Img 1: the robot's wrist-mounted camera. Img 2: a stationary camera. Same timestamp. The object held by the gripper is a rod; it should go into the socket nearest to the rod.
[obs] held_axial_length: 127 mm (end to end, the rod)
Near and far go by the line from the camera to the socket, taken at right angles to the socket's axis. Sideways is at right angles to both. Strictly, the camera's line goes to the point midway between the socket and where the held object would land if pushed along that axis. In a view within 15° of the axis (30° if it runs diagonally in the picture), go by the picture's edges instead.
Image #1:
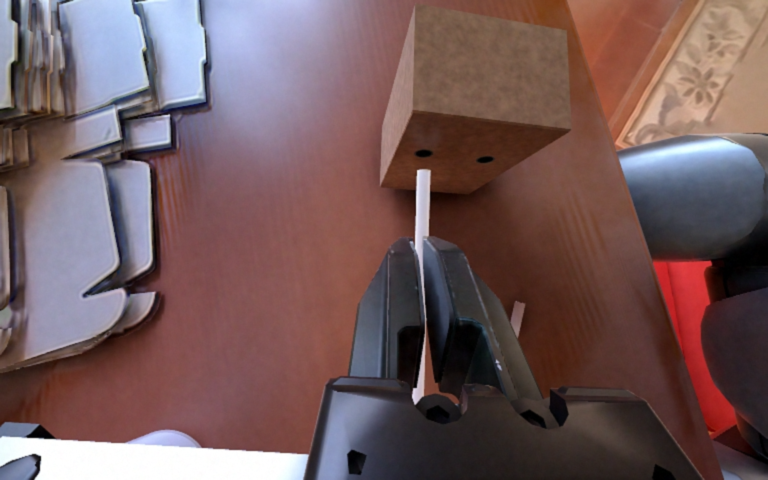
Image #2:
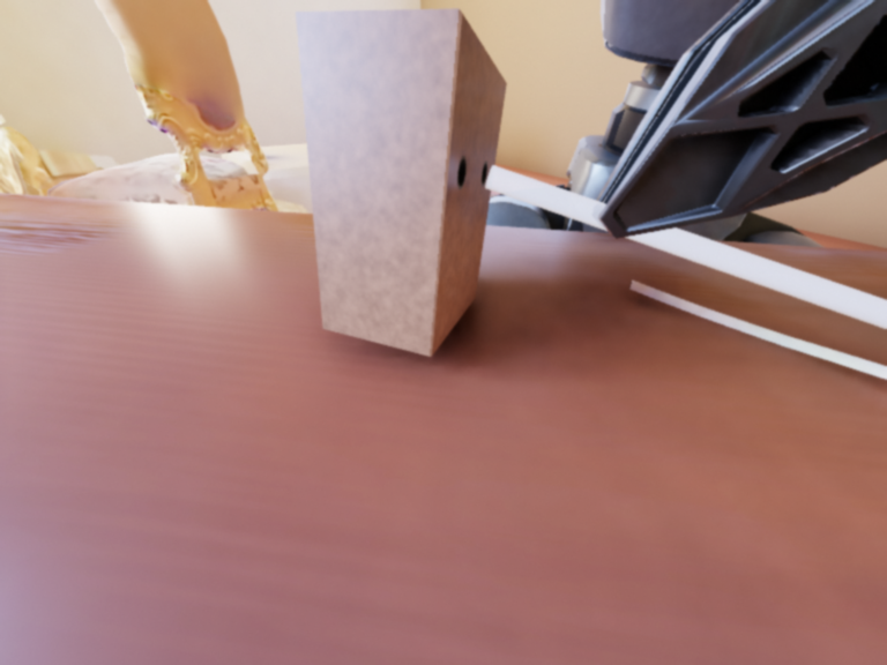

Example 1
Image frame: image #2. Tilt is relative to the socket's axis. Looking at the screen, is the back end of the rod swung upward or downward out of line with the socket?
downward
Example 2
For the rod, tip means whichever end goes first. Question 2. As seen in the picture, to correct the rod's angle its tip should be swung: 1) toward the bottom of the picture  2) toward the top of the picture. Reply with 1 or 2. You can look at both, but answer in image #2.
1
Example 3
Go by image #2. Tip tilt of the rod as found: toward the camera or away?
As found, the tip is tilted 3.2° toward the camera.
